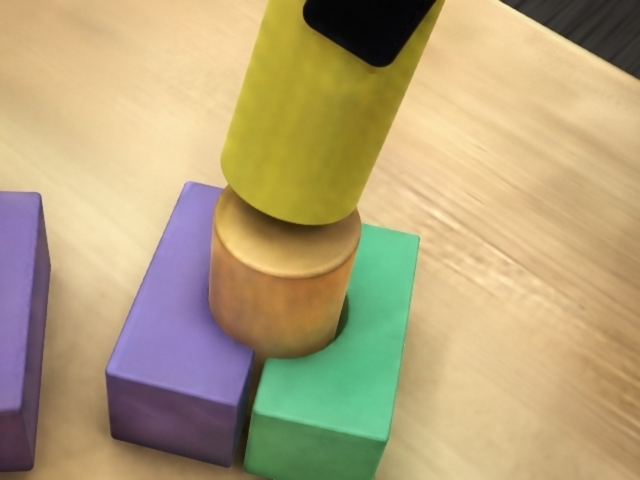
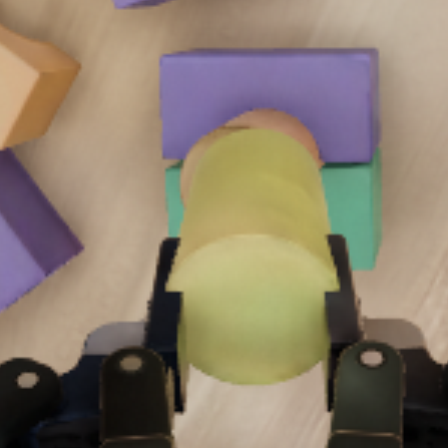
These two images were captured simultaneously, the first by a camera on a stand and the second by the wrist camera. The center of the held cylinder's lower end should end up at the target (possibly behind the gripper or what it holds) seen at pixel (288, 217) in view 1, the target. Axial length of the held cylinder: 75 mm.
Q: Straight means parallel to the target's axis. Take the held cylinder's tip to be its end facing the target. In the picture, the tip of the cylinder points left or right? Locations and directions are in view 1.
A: left
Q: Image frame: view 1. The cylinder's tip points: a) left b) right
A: a
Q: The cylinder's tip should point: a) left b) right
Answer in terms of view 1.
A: b
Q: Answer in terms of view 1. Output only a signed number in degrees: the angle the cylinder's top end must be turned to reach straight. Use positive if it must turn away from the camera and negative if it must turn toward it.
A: -11.0
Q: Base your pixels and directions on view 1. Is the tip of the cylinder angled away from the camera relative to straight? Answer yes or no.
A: no
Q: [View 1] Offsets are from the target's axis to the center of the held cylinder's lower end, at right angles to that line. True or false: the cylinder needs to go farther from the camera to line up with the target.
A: False
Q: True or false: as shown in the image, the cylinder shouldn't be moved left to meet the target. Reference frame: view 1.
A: True
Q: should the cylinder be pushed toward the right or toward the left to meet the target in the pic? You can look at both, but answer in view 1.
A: toward the right
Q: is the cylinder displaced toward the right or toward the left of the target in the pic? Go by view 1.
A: toward the left
